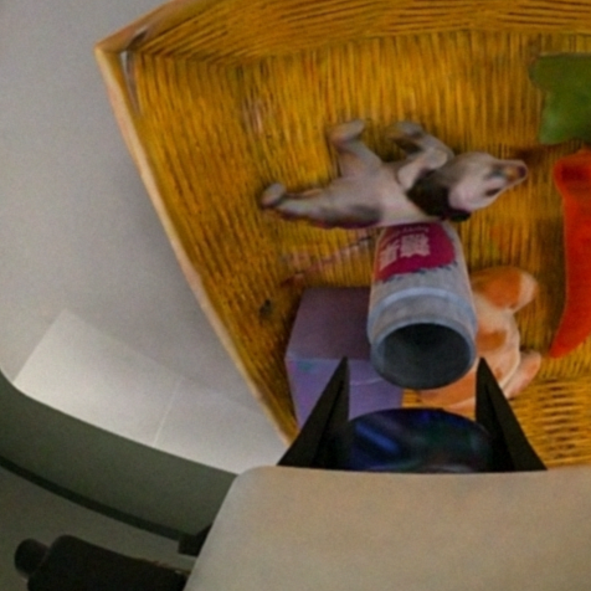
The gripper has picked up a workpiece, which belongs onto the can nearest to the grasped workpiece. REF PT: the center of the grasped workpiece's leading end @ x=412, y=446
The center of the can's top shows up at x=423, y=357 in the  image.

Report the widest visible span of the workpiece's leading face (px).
157
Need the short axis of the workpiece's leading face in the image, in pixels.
69
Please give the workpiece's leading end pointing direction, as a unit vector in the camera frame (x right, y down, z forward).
[0.04, -0.73, 0.68]
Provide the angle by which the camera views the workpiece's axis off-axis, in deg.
64
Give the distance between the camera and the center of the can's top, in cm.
15.3 cm
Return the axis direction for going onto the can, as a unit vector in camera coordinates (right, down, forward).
[0.02, -0.67, 0.74]
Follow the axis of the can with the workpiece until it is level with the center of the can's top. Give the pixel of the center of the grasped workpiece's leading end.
x=411, y=356
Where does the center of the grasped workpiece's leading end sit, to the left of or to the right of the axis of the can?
left
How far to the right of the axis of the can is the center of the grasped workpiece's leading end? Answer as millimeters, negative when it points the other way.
-4.5
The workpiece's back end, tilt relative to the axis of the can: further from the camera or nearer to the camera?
further
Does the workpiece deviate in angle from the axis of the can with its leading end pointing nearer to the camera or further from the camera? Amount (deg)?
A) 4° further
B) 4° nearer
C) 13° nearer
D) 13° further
B
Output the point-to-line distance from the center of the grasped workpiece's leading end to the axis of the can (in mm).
4.6
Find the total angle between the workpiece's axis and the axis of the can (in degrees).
4
